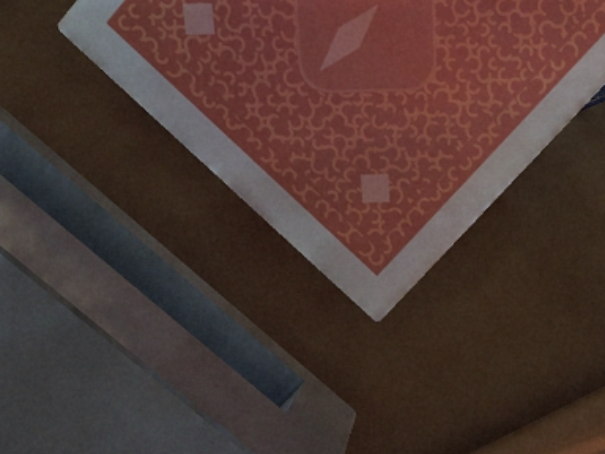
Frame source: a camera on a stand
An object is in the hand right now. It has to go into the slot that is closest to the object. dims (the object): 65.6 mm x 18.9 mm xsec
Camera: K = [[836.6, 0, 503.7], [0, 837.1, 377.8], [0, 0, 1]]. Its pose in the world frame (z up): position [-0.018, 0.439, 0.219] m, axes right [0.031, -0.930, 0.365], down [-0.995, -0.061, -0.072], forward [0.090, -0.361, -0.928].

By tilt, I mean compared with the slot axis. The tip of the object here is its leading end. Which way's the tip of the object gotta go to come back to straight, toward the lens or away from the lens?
Toward
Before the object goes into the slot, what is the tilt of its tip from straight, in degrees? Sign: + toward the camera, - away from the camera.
-2°
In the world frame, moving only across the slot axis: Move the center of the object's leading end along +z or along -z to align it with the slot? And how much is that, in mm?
+z, 6 mm
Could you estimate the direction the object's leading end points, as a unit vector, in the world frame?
[-0.70, 0.55, -0.45]
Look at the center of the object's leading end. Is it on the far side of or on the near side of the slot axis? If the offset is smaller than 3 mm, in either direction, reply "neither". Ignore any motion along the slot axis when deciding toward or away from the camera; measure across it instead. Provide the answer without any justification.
far side
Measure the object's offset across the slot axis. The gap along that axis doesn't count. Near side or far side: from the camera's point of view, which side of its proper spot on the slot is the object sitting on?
Far side
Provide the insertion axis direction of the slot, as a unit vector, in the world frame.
[-0.72, 0.56, -0.42]
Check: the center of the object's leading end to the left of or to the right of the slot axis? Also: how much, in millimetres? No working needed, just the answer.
right, 4 mm
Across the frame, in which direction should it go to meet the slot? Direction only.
left
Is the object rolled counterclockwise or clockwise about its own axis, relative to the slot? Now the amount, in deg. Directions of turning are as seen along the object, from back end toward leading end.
clockwise, 3°
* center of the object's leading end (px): (239,182)
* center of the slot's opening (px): (135,260)
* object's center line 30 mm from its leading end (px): (358,46)
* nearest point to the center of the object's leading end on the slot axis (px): (215,169)
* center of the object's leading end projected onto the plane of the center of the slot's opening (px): (162,268)
